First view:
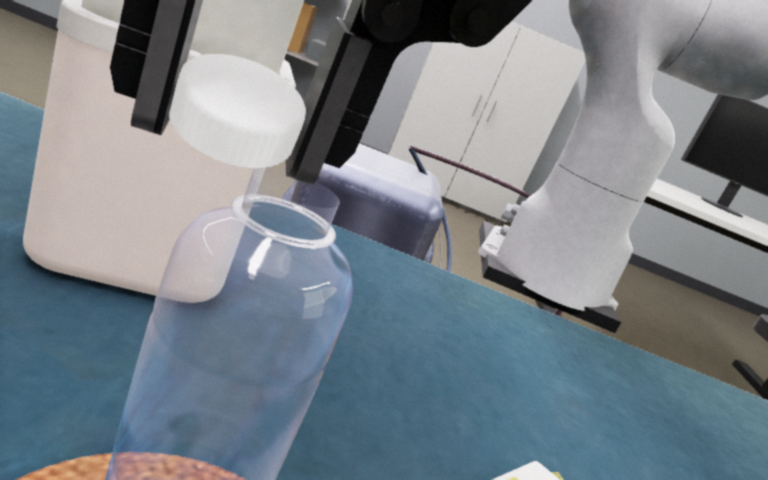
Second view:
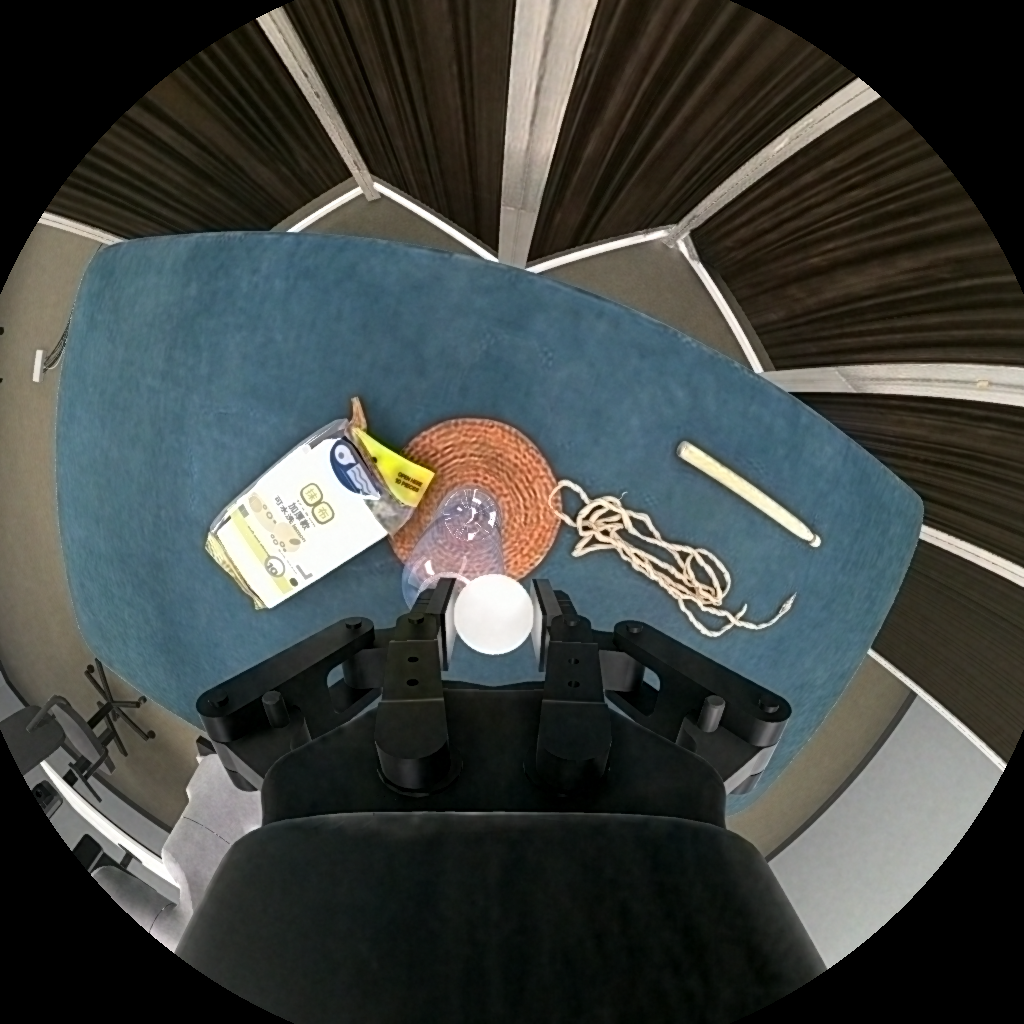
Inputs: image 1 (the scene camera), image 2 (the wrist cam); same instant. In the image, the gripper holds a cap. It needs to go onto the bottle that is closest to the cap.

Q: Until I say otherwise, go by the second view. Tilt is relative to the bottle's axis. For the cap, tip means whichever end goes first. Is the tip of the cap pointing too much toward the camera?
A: No
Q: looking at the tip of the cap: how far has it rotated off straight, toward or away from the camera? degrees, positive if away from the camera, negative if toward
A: +20°
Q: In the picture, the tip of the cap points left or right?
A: right
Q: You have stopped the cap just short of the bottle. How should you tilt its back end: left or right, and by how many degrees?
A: Right, 3°
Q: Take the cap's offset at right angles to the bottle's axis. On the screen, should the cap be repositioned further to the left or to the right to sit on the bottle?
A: It should be repositioned further to the left.
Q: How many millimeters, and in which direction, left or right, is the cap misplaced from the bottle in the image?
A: 20 mm, right
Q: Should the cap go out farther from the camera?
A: Yes
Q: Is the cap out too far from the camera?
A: No
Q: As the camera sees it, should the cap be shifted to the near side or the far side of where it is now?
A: the far side
